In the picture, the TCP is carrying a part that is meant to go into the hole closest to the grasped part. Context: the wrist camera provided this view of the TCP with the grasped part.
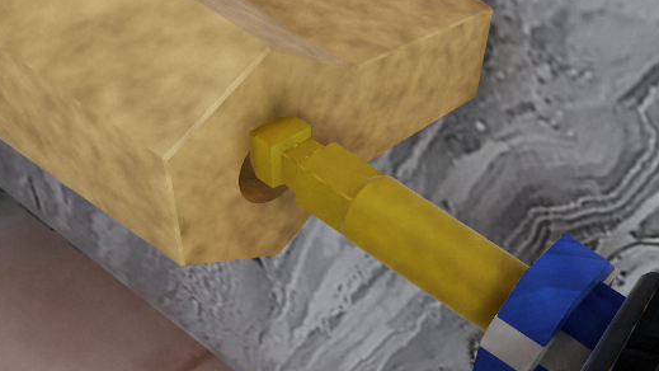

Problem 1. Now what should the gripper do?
Move the part 2.6 mm toward the bottom of the picture and 6.3 mm further from the camera. Then push it straight in.
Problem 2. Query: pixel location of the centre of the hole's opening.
(275, 165)
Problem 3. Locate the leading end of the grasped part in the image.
(264, 138)
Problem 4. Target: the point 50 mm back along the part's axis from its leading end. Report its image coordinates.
(522, 309)
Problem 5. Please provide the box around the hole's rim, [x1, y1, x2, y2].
[238, 125, 308, 203]
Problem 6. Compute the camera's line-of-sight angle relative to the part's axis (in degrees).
56°
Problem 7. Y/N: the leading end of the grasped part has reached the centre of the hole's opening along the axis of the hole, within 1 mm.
yes
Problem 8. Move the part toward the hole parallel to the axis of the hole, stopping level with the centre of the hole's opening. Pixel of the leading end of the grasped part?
(263, 138)
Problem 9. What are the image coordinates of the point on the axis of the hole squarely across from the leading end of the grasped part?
(275, 165)
